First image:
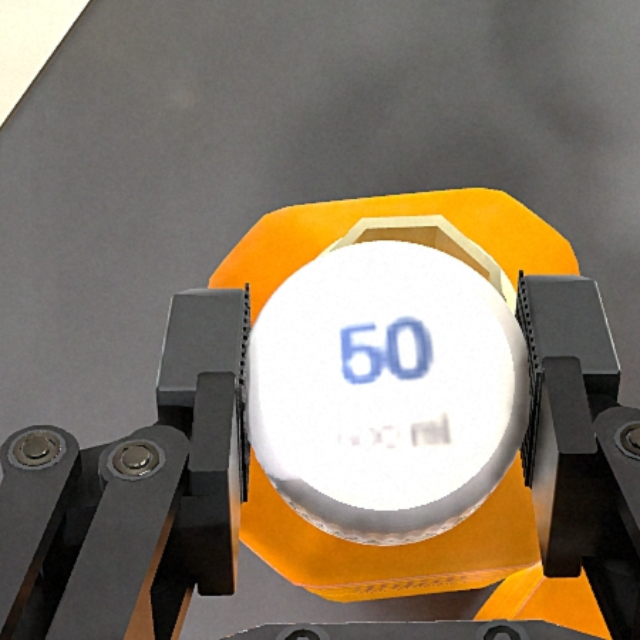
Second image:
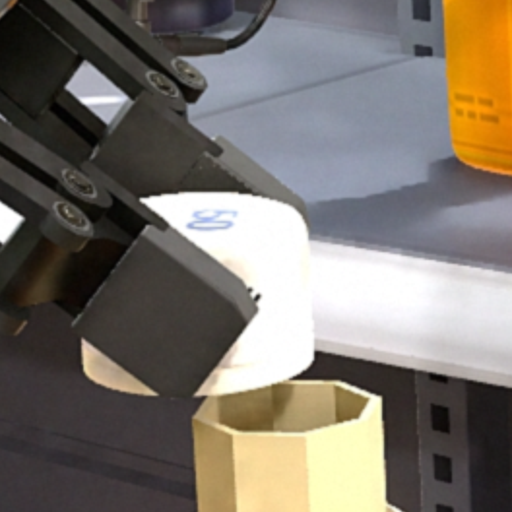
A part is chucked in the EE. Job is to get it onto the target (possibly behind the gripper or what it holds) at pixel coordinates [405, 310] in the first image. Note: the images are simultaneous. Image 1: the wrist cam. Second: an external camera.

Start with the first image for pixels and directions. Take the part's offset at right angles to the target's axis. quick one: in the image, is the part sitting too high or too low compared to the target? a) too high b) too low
b
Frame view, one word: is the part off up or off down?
down
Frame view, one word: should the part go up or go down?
up
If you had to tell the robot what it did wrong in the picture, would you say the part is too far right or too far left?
I'd say it's too far left.
